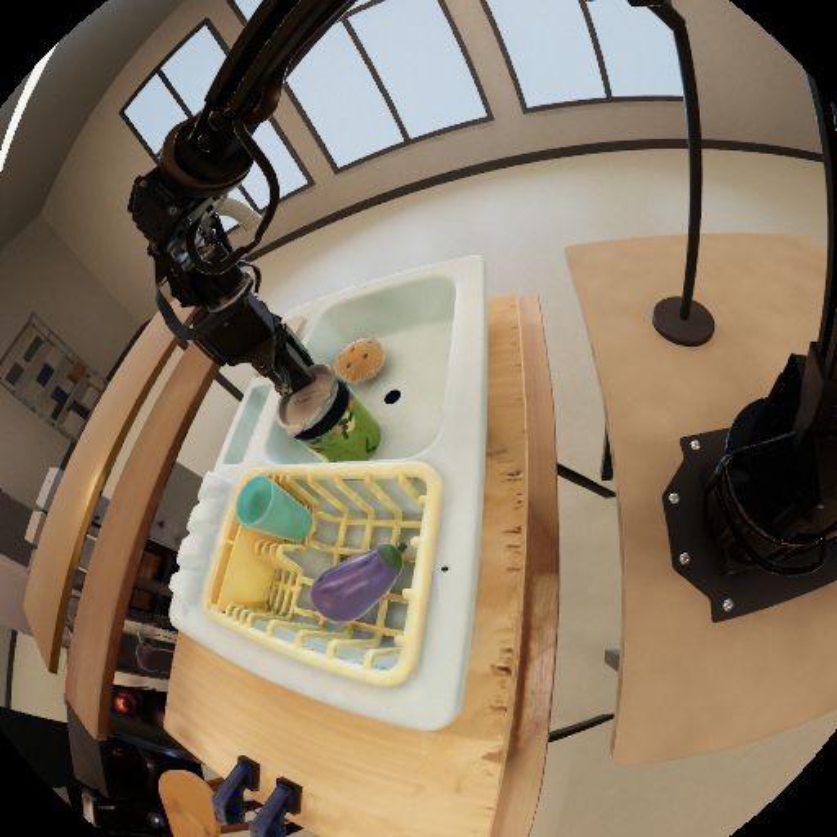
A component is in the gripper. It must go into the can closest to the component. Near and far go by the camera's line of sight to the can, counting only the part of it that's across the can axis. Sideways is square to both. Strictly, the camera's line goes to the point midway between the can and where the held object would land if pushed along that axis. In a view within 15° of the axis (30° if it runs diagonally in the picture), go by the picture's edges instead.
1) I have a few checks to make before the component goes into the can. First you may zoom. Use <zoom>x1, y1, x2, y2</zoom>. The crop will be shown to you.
<zoom>240, 300, 410, 470</zoom>
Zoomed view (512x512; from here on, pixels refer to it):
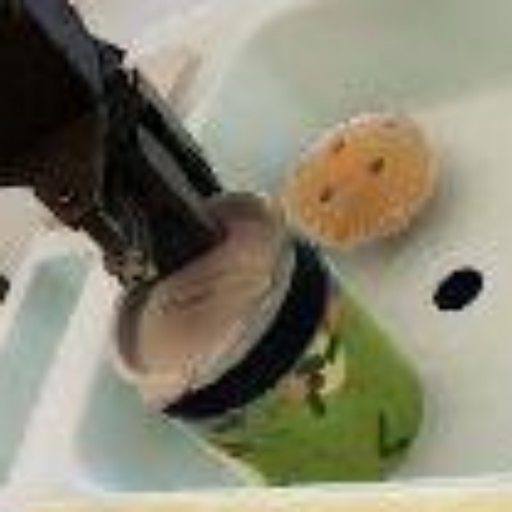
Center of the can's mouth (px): (235, 325)
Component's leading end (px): (210, 302)
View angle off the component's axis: 56.2 degrees
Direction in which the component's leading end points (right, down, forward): [0.43, 0.51, 0.74]
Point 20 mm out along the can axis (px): (193, 283)
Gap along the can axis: 6.2 mm
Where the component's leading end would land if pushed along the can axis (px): (223, 315)
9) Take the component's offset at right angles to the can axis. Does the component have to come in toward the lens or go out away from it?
in
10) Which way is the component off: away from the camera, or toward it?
away
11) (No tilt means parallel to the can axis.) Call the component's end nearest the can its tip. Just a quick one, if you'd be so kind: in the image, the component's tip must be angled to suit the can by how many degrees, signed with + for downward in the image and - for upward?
+3.4°
